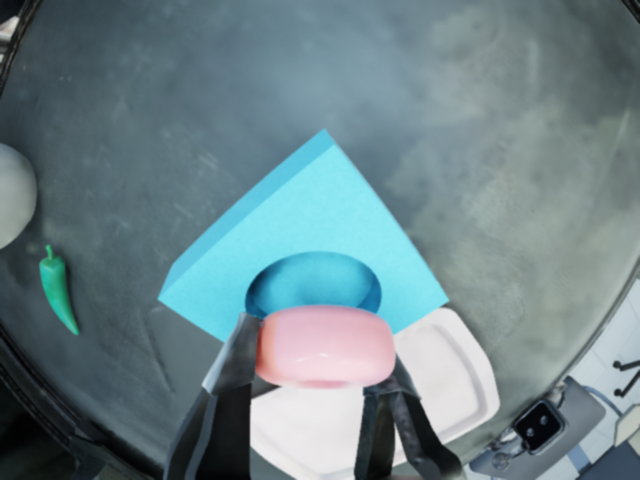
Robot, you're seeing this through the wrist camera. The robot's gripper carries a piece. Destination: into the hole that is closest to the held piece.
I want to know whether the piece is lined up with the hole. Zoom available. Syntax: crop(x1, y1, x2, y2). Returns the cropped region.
crop(190, 210, 430, 450)
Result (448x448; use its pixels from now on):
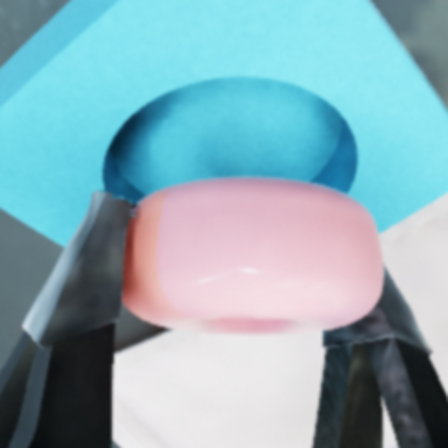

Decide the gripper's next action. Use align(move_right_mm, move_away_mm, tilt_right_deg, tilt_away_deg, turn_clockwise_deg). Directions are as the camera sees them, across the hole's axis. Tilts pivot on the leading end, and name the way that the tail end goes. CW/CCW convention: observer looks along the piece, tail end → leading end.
align(-3.1, -1.0, 9, -21, 0)

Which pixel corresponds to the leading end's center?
[250, 212]

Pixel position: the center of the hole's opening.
[232, 181]

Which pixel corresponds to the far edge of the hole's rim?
[244, 255]

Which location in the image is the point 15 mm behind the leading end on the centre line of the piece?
[249, 275]

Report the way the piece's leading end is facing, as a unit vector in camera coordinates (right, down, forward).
[0.02, -0.82, 0.57]

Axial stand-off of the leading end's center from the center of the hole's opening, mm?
10 mm

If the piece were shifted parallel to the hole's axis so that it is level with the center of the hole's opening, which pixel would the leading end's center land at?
[245, 182]

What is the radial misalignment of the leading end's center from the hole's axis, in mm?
3
